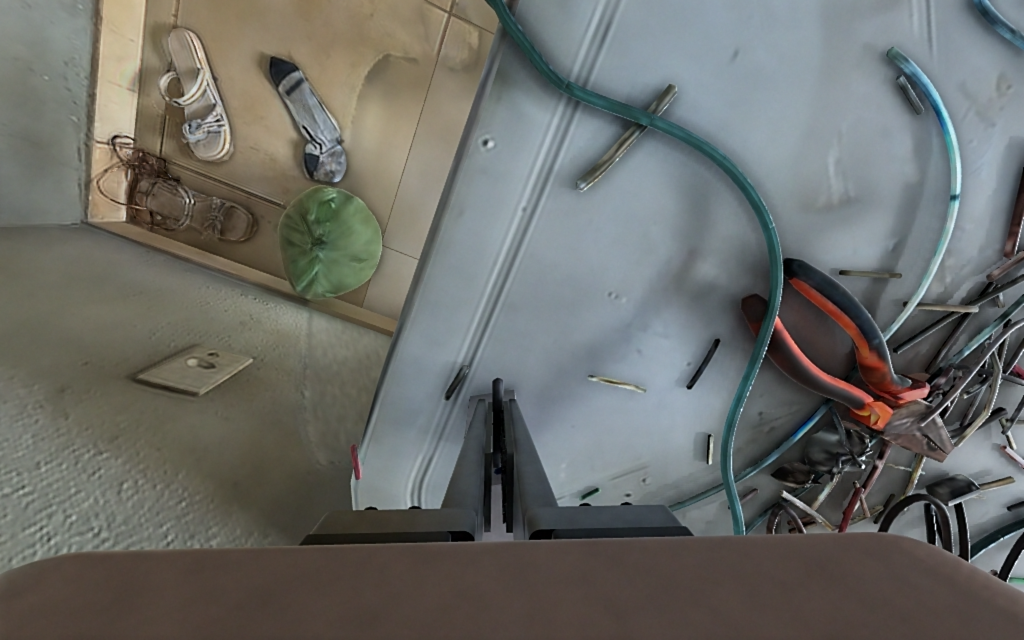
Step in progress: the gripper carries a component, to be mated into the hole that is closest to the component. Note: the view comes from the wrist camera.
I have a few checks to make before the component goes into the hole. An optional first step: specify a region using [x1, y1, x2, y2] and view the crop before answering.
[440, 410, 540, 510]
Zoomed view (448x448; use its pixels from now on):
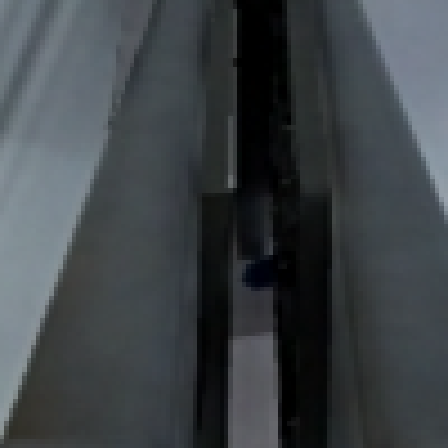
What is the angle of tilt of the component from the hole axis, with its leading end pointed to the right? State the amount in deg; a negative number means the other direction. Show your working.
Leading end at (253, 260)
30 mm back along its center line: (257, 23)
If it were straight, that would be at (205, 1)
The difference has a component of 46.2 px to the right
At about 10.61 px/mm, that's 46.2 / 10.61 = 4.4 mm
Its back end leans asin(4.4 / 30) = 8° that way, so its leading end points to the left
=> -8
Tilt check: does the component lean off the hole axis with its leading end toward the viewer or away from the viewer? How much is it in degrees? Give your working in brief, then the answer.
If it were straight, the component would be seen about 51° from end-on
It's seen about 43° from end-on
Its back end leans 51 - 43 = 8° toward the viewer, so its leading end points away from the viewer
=> Away, 8°
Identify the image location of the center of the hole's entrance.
(276, 268)
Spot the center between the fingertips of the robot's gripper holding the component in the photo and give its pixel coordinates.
(256, 81)
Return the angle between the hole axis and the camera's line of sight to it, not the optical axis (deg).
51°
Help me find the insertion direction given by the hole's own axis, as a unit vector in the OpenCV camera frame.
[0.14, 0.95, 0.28]
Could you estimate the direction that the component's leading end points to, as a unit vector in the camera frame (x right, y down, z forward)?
[-0.03, 0.92, 0.40]
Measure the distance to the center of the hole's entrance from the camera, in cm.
16.9 cm
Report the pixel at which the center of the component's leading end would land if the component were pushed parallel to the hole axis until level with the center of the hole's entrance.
(255, 270)
